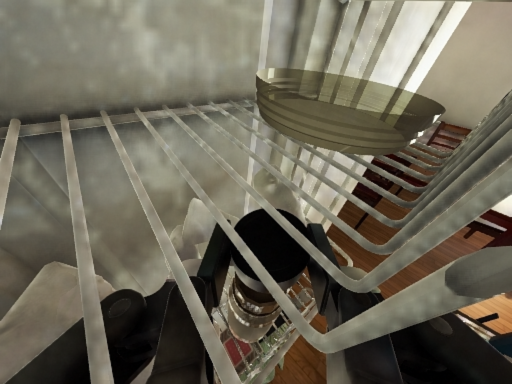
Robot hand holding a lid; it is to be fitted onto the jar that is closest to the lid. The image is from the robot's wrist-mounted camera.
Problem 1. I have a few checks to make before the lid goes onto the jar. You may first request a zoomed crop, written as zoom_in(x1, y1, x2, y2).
zoom_in(190, 200, 340, 350)
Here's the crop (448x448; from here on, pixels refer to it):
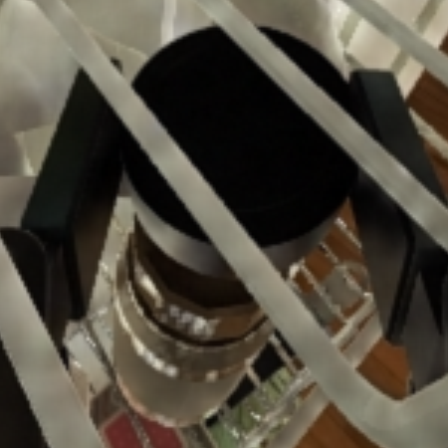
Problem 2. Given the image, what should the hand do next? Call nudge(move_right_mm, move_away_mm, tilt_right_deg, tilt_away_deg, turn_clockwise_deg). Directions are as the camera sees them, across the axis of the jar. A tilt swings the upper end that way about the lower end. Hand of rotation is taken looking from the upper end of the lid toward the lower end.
nudge(-0.4, -2.0, 5, 7, 0)
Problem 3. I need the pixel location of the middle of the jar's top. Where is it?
(214, 225)
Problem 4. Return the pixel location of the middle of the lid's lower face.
(235, 161)
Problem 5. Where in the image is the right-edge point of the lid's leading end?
(344, 193)
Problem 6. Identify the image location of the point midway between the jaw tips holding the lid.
(238, 94)
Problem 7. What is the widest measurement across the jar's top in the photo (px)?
172 px
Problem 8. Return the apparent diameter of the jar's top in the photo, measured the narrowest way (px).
157 px
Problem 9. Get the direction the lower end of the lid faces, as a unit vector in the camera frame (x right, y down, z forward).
[0.02, 0.69, 0.72]
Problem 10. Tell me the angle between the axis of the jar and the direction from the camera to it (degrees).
25°
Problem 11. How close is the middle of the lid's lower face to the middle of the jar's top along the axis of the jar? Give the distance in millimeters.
26.5 mm
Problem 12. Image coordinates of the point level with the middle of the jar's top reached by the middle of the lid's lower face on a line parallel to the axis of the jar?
(218, 218)
